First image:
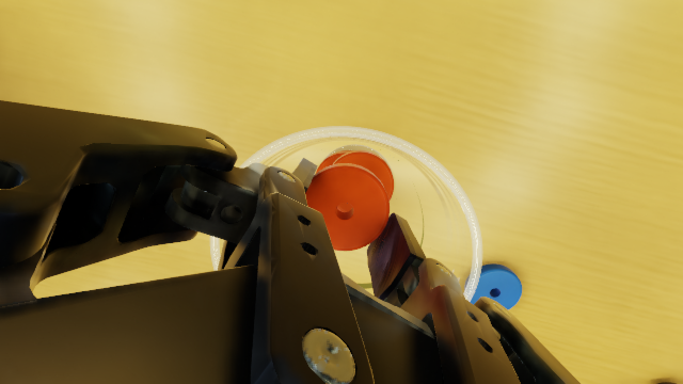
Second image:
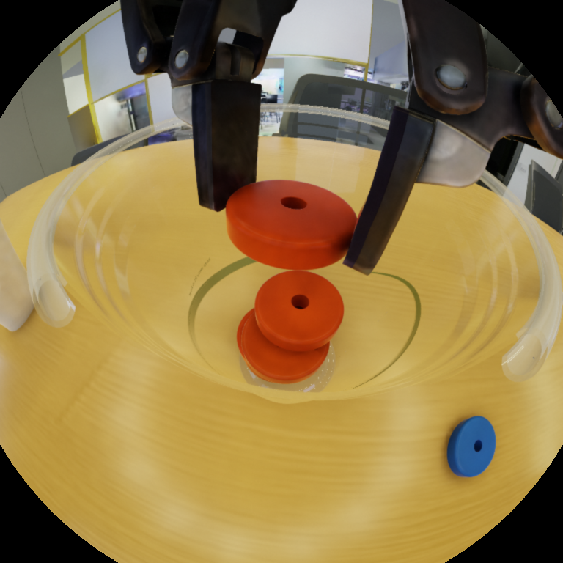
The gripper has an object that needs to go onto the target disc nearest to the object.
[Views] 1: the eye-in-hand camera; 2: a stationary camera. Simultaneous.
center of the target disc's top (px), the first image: (359, 186)
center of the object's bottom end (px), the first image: (344, 204)
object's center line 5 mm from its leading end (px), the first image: (344, 208)
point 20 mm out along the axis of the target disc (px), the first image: (358, 198)
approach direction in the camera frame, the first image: [0.08, -0.31, 0.95]
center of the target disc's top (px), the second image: (300, 301)
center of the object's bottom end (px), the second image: (289, 229)
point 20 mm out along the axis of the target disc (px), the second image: (305, 267)
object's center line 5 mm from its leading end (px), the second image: (292, 215)
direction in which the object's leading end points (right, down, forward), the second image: [-0.10, 0.67, 0.73]
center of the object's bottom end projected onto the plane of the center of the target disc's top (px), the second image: (285, 297)
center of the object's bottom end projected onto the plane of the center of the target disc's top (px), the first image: (349, 182)
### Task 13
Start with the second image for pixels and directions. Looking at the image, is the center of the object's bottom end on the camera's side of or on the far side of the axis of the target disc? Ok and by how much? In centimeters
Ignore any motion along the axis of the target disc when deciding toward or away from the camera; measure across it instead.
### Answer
far side, 0.1 cm
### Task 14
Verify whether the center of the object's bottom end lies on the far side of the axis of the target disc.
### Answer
yes
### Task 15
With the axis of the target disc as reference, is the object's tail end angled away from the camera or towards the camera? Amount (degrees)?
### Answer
away, 2.3°
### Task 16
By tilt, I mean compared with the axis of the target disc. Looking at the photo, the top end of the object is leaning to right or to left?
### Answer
right
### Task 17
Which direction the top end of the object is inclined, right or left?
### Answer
It is inclined to the right.
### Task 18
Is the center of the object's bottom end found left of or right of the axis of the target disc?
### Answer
left
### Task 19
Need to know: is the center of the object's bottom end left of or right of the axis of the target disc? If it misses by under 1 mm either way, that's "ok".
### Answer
left
